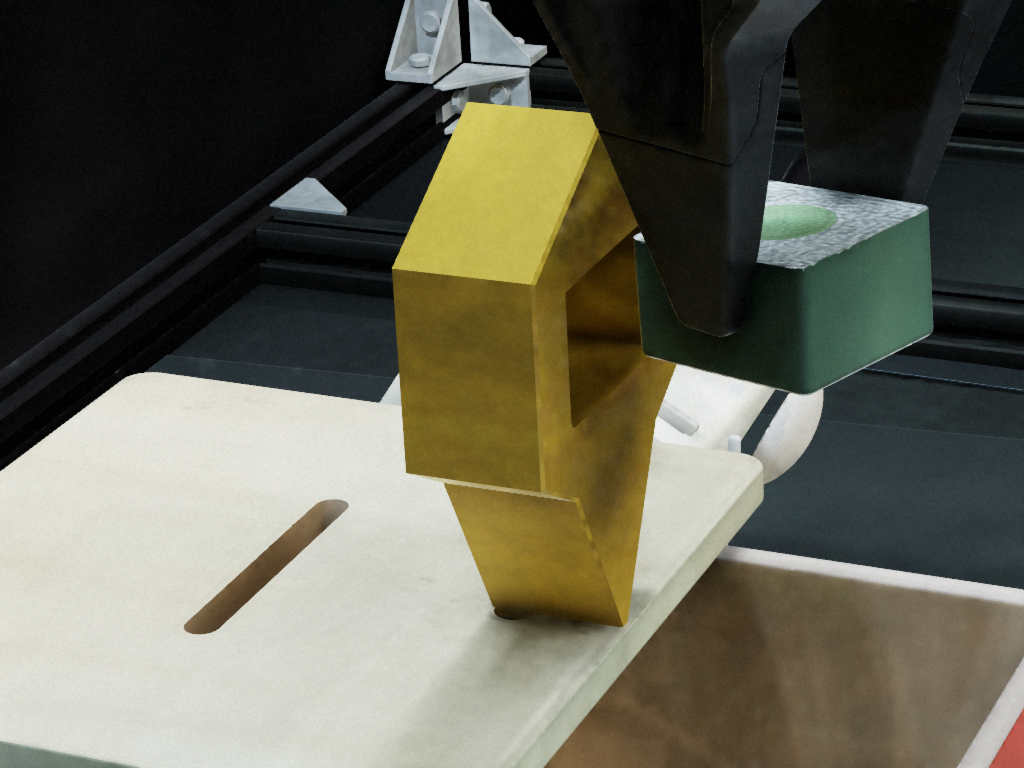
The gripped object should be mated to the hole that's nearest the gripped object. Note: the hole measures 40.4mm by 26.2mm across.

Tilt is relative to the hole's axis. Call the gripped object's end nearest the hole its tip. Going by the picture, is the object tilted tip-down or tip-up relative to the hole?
tip-up
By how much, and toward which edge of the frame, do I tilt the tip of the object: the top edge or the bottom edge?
4° toward the bottom edge
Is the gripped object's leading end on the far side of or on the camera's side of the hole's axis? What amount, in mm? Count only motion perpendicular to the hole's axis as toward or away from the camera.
2 mm to the camera's side
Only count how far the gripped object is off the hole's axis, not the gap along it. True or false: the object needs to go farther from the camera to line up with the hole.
True
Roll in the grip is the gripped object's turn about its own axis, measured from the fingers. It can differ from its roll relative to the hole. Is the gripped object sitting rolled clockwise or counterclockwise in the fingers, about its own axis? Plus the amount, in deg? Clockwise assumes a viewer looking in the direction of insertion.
6° counterclockwise
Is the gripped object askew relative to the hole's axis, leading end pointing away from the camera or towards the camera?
Away
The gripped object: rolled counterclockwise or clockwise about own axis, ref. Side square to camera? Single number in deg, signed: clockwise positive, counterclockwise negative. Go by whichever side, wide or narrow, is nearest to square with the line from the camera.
-24
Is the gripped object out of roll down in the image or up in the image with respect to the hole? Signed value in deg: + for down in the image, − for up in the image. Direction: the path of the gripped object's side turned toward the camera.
-1
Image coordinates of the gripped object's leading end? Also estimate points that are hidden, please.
x=700, y=266
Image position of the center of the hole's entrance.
x=613, y=319
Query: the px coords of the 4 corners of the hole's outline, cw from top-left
x=565, y=290, x=653, y=211, x=657, y=346, x=571, y=432
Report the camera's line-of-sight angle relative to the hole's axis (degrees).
69
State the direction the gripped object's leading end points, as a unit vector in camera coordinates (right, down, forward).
[-0.73, -0.18, 0.66]
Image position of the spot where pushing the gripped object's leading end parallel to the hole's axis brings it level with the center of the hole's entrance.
x=615, y=257
